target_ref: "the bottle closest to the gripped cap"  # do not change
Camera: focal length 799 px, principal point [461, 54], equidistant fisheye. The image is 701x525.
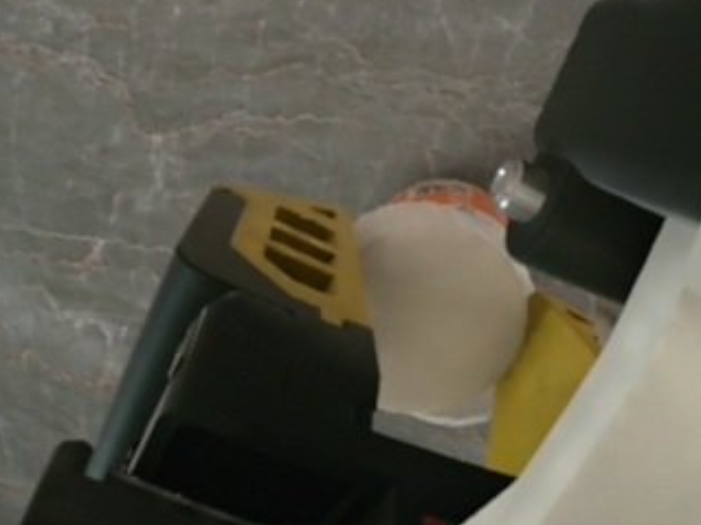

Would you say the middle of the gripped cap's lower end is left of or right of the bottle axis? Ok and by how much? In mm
left, 9 mm
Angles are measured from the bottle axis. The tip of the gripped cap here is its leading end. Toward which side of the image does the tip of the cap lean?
Left
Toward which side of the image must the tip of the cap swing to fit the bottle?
Right
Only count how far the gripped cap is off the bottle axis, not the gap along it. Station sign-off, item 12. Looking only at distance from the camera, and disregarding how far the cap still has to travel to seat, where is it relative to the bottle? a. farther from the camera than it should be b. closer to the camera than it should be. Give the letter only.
b
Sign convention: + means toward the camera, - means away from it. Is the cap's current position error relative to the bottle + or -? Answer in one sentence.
The error is +.
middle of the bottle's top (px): [459, 363]
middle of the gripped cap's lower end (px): [412, 295]
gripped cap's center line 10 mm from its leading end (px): [420, 315]
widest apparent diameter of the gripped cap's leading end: 199 px
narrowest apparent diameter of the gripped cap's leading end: 178 px
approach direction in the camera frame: [-0.06, -0.12, 0.99]
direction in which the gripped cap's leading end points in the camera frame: [-0.21, -0.12, 0.97]
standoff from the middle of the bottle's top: 9 mm
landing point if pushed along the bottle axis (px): [412, 279]
